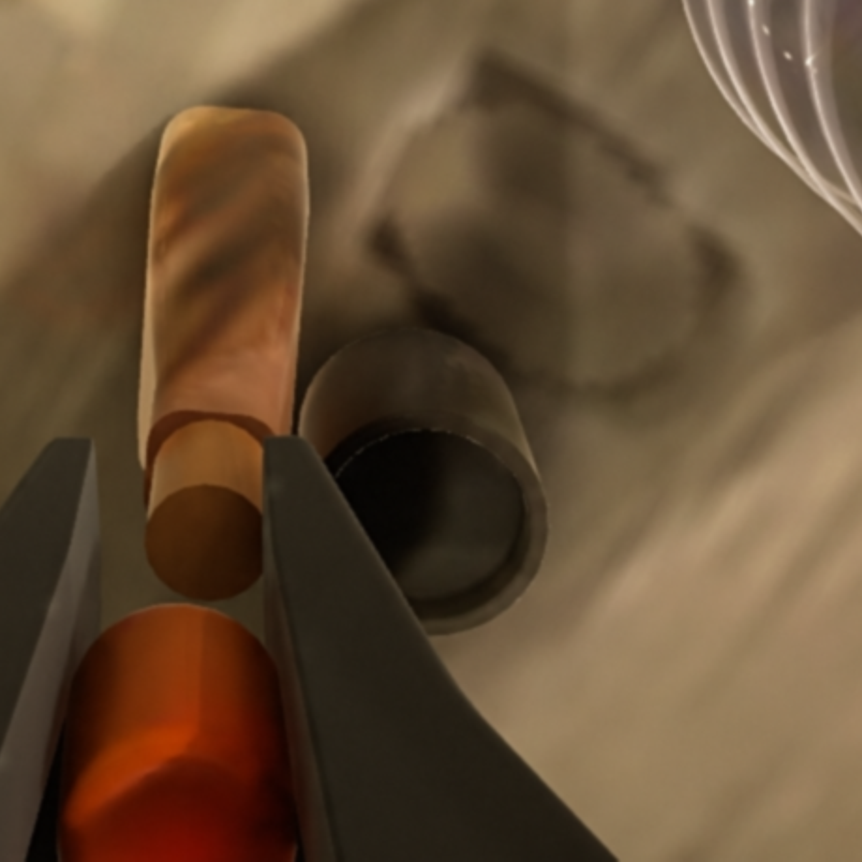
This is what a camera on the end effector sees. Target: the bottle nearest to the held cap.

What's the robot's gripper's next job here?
Tilt the held cap's tail end 3° left and 7° away from the camera, pivoting on its leading end. Move the held cap 1.2 mm right and 4.1 mm away from the camera. Then push it straight on.

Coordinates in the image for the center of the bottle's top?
[207, 543]

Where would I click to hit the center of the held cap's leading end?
[176, 700]

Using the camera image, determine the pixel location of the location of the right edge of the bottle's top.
[271, 549]

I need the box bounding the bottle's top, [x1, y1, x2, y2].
[143, 484, 270, 601]

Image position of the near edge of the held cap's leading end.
[184, 593]

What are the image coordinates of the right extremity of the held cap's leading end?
[285, 708]

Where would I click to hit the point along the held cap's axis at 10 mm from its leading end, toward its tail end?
[176, 812]

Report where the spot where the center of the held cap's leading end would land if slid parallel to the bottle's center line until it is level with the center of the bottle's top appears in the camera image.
[194, 490]

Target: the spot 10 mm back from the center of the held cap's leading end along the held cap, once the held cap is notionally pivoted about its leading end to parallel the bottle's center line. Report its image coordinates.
[165, 834]

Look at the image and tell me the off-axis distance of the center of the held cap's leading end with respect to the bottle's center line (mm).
4.2
